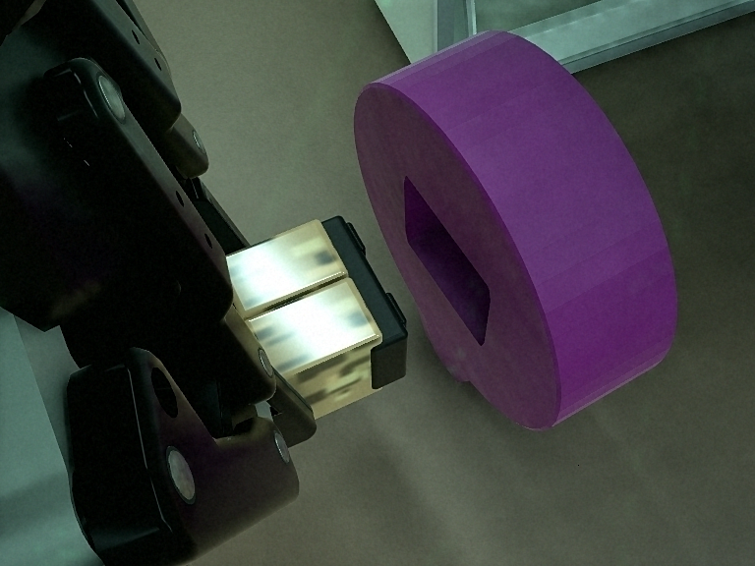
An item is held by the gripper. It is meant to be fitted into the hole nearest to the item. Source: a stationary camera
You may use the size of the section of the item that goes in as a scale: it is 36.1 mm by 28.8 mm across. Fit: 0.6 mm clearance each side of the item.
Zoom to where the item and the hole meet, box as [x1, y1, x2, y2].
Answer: [200, 70, 610, 480]
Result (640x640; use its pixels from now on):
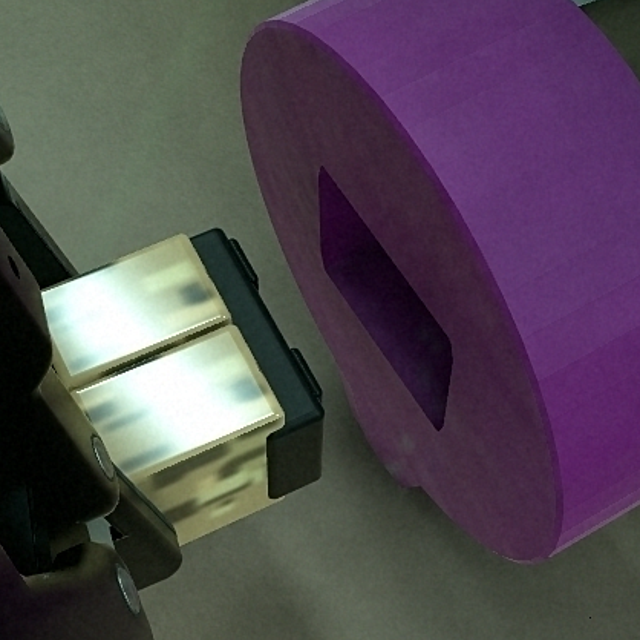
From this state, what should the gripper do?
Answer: Tilt the item's tail end 4.3° down in the image, pivoting on its leading end. Shift the item 0.8 mm down in the image and 2.9 mm closer to the camera. Then slide it straight in.
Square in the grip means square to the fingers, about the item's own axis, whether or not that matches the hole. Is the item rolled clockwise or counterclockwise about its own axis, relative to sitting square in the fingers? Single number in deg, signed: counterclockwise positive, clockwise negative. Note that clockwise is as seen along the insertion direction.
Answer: -0.7
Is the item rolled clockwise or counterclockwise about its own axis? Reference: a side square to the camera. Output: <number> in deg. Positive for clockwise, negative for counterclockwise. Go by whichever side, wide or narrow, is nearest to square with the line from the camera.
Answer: -27.2
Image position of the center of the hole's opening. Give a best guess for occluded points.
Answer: [381, 301]
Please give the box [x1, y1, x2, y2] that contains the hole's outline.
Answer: [317, 158, 455, 438]
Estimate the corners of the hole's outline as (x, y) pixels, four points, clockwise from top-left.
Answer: [317, 158], [455, 346], [441, 438], [321, 265]
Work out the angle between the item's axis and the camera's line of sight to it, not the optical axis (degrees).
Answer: 77.9°
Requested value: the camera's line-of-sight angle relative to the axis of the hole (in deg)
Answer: 73.5°
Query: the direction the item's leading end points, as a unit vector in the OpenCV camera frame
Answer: [0.90, -0.38, 0.21]
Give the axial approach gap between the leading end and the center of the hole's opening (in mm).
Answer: 17.0 mm
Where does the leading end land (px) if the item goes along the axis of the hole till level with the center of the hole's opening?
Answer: [374, 299]
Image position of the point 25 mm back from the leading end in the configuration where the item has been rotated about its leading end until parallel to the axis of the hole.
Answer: [133, 425]
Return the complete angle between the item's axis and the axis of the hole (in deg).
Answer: 4.3°
